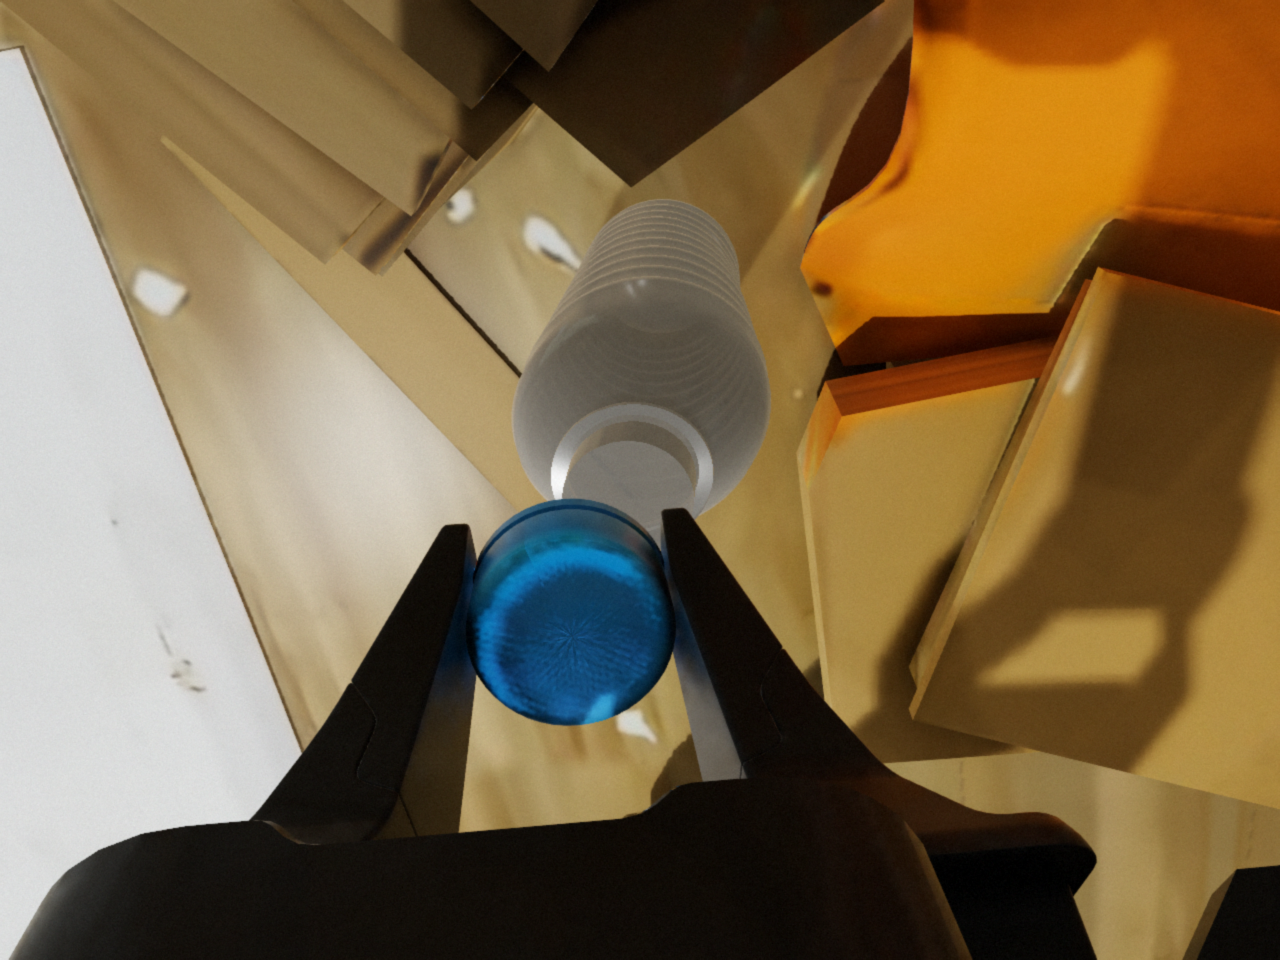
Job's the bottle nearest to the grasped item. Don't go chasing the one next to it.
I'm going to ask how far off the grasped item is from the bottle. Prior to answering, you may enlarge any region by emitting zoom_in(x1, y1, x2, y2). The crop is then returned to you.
zoom_in(400, 240, 870, 710)
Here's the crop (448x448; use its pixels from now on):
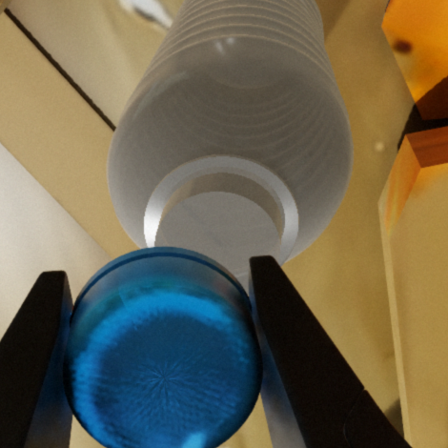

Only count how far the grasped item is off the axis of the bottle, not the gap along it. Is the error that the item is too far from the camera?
No

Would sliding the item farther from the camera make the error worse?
No

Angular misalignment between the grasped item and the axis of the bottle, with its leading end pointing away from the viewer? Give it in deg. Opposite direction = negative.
9

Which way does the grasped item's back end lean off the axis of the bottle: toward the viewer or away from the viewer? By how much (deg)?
toward, 9 degrees

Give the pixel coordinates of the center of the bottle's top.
(217, 248)

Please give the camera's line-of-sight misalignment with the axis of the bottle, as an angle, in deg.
27 degrees

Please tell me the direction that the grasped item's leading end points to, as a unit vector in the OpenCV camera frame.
[-0.08, -0.29, 0.95]

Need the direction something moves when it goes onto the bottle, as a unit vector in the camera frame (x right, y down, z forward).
[0.01, -0.44, 0.90]

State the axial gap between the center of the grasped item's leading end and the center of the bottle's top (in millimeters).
39 mm

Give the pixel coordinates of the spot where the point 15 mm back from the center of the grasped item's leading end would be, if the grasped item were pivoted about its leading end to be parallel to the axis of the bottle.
(156, 388)

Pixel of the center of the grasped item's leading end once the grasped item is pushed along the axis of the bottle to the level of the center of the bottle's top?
(176, 234)
